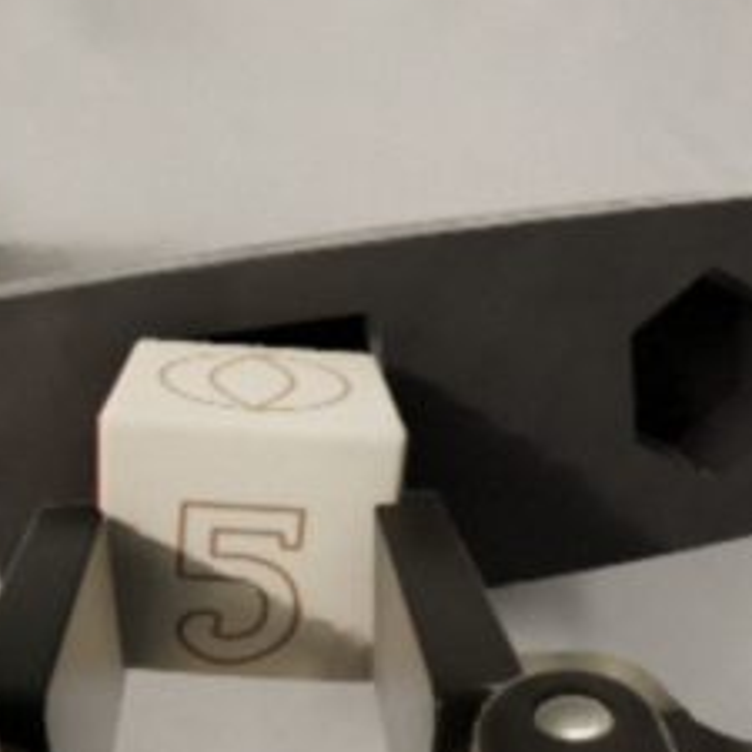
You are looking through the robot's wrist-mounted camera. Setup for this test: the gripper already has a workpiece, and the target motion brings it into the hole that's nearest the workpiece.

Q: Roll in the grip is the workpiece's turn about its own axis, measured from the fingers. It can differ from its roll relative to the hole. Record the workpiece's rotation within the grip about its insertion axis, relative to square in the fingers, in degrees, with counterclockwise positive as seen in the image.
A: -6°

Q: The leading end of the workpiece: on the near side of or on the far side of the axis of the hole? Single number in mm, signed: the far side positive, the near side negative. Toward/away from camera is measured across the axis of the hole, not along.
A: +0.3

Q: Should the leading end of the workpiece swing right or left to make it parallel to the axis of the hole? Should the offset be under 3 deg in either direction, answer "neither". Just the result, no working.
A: neither

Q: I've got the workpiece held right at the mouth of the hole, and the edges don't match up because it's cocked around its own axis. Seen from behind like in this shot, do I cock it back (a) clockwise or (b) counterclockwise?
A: b

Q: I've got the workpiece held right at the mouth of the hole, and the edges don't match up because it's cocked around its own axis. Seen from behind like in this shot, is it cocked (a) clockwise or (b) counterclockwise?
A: a

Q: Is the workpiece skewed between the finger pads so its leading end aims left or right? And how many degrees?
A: right, 1 deg
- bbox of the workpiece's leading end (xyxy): [132, 337, 376, 559]
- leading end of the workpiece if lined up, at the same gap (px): [269, 451]

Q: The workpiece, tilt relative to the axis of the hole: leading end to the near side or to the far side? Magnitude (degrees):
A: near side, 4 deg

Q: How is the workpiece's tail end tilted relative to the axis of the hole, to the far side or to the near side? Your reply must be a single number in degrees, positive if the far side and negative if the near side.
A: +4
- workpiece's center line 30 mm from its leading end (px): [243, 562]
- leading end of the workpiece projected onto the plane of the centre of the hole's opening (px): [249, 446]
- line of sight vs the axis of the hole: 17 deg
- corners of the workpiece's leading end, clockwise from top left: [136, 337], [376, 352], [353, 559], [132, 545]
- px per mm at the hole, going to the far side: 7.1
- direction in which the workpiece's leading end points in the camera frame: [0.03, -0.29, 0.96]
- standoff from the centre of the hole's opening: 3.2 mm
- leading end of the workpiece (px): [249, 453]
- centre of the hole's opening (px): [269, 444]
